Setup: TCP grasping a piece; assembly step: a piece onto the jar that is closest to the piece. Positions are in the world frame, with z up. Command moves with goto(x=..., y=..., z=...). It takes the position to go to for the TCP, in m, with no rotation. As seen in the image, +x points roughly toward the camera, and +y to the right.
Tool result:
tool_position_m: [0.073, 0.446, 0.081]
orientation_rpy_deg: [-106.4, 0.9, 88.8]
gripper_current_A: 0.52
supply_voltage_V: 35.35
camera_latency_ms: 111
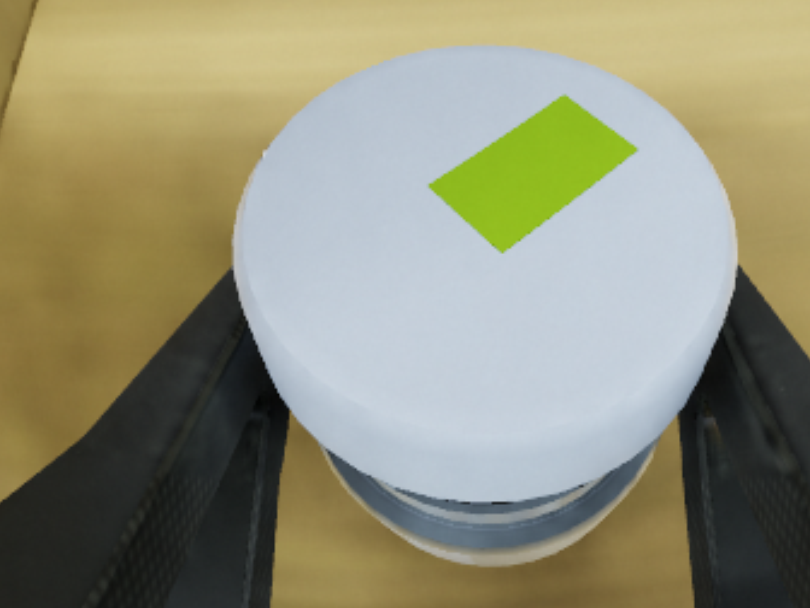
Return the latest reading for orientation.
[-106.4, 0.9, 88.8]
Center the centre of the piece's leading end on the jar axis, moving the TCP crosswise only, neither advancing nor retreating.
goto(x=0.074, y=0.446, z=0.081)
